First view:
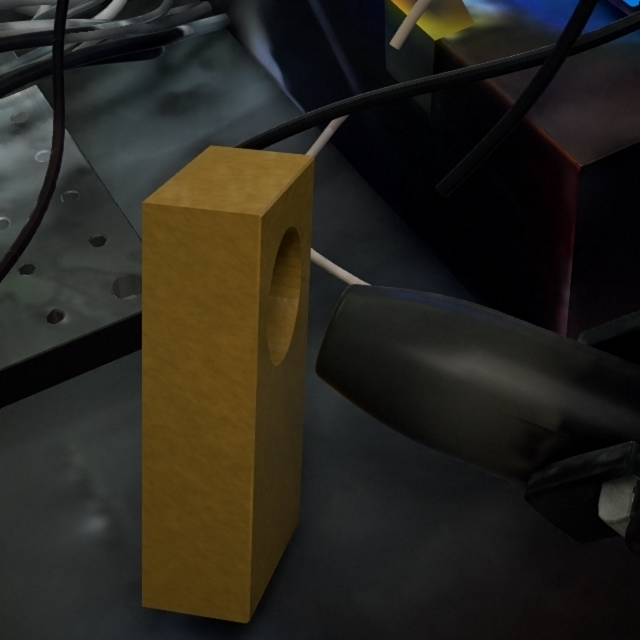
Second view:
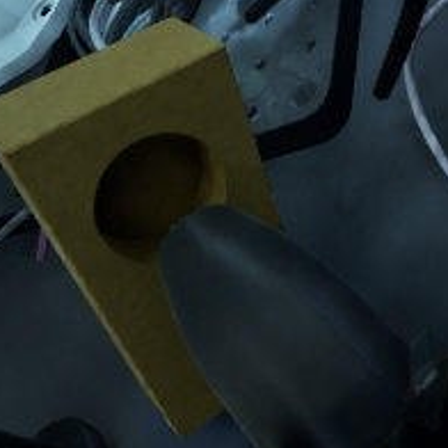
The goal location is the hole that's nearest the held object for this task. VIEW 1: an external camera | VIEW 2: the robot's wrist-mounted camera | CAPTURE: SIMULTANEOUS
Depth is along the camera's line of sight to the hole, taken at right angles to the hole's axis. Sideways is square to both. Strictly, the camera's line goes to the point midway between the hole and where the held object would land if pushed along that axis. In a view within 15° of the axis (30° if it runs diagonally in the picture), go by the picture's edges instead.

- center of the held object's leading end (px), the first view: (330, 328)
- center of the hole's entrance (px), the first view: (284, 295)
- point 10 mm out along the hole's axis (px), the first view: (323, 300)
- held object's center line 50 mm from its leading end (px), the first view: (514, 400)
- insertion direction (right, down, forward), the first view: [-0.97, -0.12, 0.19]
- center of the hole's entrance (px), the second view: (163, 200)
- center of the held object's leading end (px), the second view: (199, 241)
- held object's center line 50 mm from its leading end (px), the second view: (321, 382)
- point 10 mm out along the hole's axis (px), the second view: (181, 217)
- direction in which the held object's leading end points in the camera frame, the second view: [-0.63, -0.65, 0.44]
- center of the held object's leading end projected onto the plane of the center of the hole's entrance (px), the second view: (178, 221)
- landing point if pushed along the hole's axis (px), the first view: (285, 322)

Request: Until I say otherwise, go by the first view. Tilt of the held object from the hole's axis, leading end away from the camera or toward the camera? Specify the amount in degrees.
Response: toward, 6°

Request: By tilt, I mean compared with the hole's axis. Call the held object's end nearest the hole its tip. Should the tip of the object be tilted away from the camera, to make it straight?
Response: Yes

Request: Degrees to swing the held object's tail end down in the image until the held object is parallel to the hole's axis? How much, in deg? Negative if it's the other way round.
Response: -14

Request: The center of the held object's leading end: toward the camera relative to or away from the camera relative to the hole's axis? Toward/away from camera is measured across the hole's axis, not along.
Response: away

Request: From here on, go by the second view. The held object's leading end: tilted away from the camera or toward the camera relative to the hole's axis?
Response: toward

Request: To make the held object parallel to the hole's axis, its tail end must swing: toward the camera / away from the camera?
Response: toward
